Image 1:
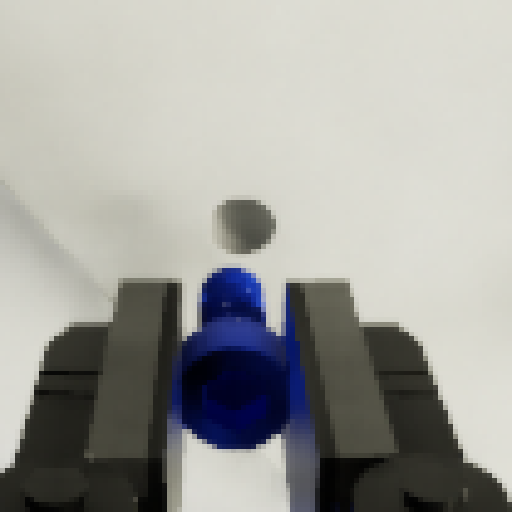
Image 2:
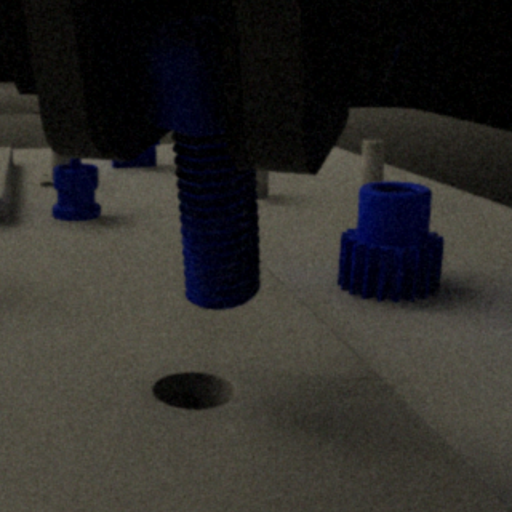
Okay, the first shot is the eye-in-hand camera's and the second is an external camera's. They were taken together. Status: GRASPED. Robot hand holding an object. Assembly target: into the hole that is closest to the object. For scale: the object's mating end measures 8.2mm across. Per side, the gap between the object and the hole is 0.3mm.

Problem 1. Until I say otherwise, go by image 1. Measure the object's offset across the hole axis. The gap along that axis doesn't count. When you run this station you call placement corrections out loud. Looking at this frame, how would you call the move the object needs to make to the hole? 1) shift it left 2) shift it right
2
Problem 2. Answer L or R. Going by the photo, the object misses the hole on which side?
L
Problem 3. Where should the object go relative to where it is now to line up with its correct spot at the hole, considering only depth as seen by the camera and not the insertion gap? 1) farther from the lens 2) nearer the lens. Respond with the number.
2
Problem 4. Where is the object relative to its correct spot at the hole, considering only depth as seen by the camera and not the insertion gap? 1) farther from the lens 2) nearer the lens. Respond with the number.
1
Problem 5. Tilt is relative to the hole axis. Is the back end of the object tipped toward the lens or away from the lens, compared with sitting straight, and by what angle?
Toward the lens, 15°
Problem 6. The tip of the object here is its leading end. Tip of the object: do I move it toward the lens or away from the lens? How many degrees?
Toward the lens, 15°
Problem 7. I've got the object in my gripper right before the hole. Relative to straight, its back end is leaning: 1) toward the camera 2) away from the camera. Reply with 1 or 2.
1
